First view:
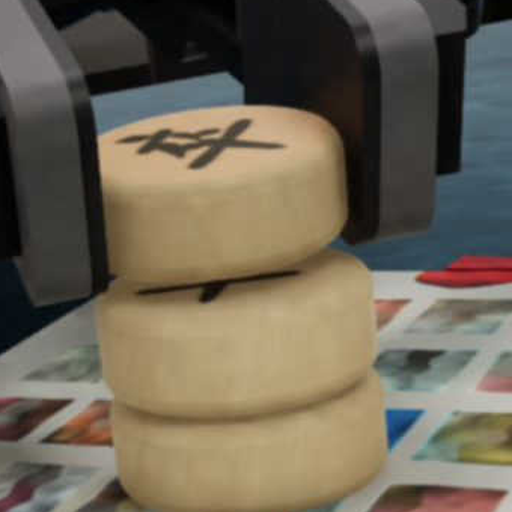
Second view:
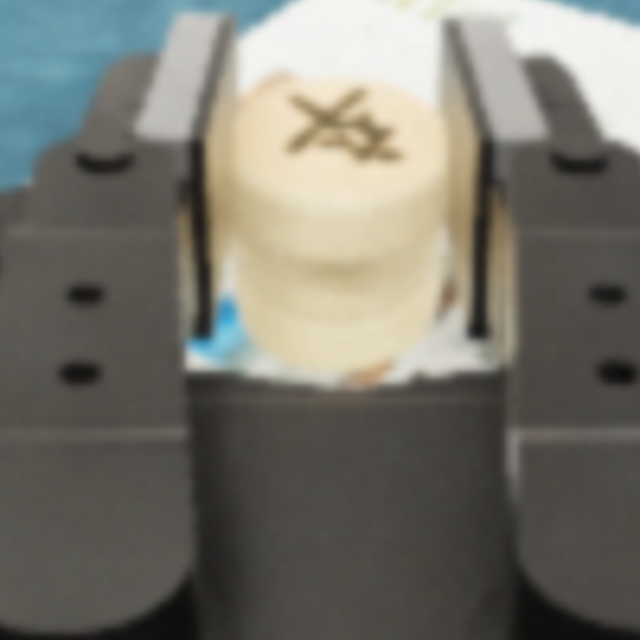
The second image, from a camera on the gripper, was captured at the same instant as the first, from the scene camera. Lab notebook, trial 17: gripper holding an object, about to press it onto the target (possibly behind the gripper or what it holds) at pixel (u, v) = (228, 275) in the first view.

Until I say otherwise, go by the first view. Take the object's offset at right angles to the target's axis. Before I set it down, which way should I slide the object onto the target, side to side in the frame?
Right
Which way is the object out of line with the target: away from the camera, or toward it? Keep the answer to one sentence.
It is out of line away from the camera.
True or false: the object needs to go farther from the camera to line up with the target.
False
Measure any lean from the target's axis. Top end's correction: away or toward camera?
away
